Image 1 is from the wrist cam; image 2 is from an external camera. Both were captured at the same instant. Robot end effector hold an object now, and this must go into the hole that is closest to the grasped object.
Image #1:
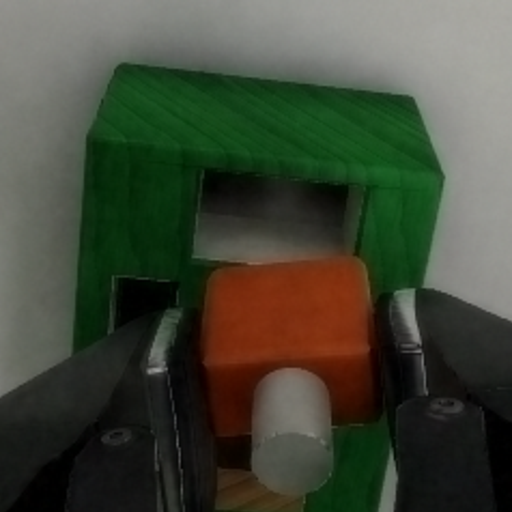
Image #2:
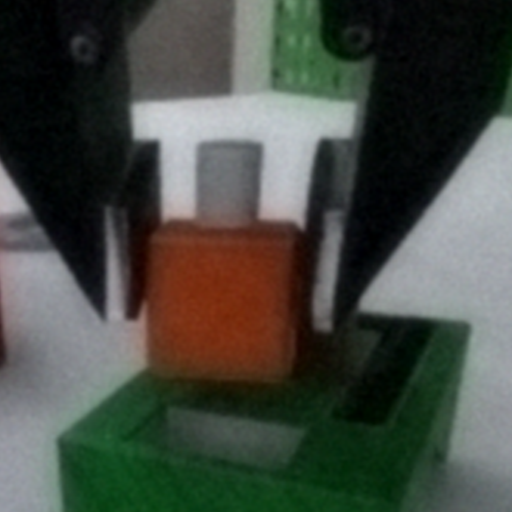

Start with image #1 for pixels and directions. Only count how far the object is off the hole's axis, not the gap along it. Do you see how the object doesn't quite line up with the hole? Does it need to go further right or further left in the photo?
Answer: It needs to go further left.
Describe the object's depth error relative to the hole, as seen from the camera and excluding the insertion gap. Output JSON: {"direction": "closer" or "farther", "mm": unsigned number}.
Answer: {"direction": "farther", "mm": 7.3}
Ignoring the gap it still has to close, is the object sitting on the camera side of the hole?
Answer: No
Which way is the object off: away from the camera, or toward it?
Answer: away
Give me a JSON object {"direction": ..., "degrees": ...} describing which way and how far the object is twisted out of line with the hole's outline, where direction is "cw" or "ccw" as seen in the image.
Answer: {"direction": "ccw", "degrees": 13.5}
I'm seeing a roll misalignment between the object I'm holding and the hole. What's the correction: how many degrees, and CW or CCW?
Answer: 13.5° CW
